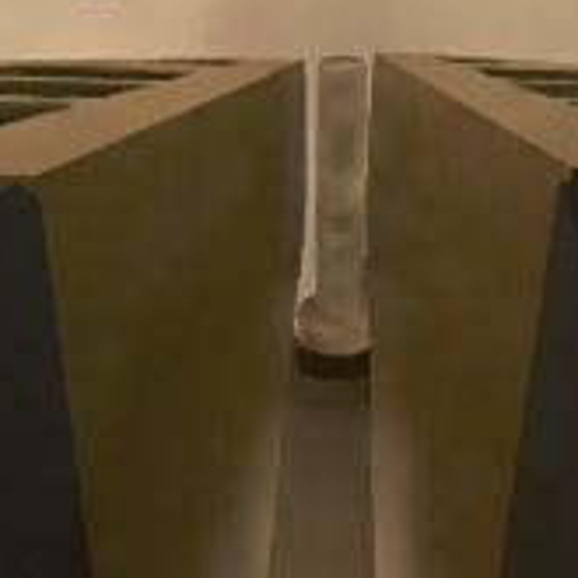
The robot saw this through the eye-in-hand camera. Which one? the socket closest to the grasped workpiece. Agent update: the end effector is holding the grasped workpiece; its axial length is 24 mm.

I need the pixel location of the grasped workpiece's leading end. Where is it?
[337, 333]
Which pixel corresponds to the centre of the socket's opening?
[336, 358]
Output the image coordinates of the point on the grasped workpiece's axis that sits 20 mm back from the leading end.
[342, 105]
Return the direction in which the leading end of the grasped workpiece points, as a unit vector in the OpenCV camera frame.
[-0.02, 0.90, 0.43]
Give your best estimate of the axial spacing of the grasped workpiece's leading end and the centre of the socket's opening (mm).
2 mm
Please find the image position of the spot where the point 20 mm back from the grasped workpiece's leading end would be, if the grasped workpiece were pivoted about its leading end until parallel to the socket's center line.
[343, 95]
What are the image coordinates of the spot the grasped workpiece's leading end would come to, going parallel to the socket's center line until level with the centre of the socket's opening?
[336, 355]
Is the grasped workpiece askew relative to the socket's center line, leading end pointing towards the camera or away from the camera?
Away
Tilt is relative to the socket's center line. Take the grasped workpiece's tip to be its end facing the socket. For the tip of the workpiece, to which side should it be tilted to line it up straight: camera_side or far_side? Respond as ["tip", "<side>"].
["tip", "camera_side"]
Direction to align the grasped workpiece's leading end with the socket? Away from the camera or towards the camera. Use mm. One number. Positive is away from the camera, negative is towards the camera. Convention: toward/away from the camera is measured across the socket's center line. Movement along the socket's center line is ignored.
-1
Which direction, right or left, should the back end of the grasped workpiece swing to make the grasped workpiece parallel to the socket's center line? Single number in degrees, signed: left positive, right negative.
-0.2
